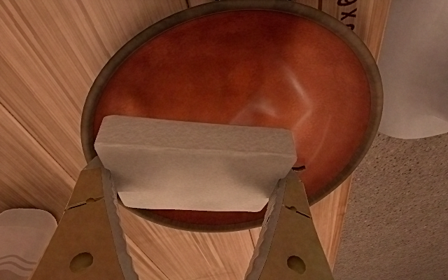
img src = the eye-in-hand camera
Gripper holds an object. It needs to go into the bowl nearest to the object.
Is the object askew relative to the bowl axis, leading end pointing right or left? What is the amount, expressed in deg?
Right, 8°

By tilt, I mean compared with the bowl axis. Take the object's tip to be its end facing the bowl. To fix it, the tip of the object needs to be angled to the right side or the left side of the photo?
It needs to be angled to the left side.

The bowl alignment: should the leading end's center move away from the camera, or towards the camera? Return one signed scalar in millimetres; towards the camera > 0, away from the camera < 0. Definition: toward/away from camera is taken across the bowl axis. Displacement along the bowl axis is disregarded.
-19.0

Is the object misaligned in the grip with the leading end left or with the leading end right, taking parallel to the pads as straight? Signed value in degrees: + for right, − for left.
0

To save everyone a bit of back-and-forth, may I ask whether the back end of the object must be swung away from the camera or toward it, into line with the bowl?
Toward

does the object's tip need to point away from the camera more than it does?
yes

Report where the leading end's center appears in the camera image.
[199, 160]

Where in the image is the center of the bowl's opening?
[239, 157]

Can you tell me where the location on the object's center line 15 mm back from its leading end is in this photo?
[198, 182]

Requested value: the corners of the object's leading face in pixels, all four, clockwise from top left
[103, 112], [295, 127], [257, 188], [130, 183]

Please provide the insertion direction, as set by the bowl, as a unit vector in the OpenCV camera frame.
[-0.13, -0.63, 0.76]

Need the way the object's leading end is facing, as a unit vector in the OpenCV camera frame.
[-0.02, -0.82, 0.58]

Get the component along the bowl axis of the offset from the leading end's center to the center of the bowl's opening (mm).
15.5 mm

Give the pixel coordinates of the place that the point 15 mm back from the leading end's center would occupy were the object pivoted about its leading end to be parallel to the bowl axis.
[200, 178]
